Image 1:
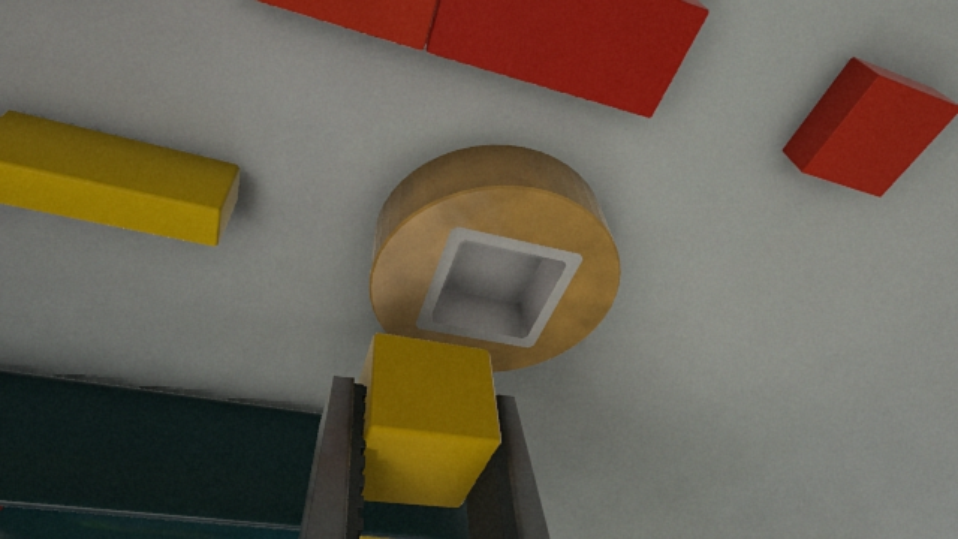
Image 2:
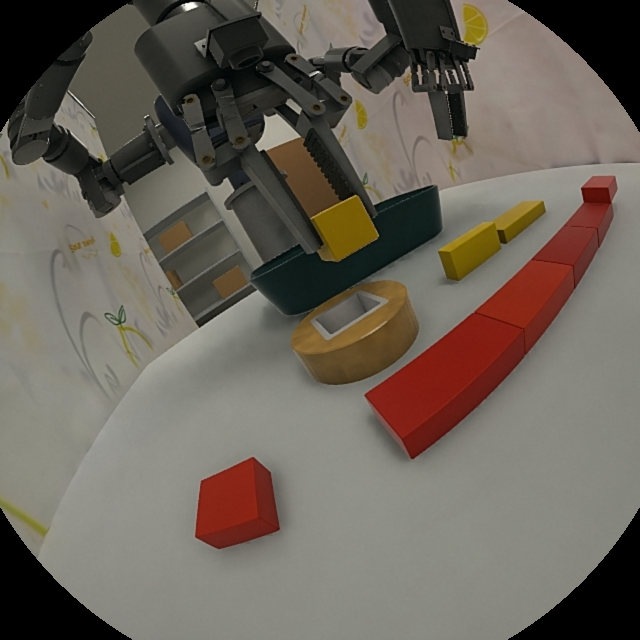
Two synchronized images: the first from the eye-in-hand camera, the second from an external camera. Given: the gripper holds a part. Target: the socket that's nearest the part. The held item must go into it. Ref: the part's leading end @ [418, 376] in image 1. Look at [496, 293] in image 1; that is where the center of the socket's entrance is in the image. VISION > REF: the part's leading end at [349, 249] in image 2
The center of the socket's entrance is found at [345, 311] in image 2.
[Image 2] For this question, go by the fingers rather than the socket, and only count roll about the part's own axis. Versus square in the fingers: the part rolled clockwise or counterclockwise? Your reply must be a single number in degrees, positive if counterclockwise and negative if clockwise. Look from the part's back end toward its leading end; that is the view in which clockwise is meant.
0
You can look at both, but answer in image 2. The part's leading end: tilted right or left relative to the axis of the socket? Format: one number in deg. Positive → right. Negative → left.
1
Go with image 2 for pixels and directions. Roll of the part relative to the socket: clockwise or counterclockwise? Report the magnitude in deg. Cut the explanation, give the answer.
0°
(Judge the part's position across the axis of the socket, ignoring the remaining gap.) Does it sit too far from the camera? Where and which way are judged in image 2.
Yes.
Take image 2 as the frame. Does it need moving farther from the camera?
No.
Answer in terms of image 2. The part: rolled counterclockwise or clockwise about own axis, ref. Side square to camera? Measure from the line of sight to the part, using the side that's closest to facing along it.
Counterclockwise
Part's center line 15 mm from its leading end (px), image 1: [418, 427]
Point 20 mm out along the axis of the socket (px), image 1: [503, 344]
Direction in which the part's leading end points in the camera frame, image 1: [-0.09, -0.66, 0.74]
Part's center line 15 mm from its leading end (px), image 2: [337, 227]
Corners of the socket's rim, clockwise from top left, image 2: [315, 319], [357, 293], [381, 302], [330, 335]
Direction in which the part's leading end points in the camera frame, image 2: [0.48, 0.81, 0.34]
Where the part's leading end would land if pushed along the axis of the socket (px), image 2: [369, 290]
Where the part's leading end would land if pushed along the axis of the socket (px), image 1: [418, 299]
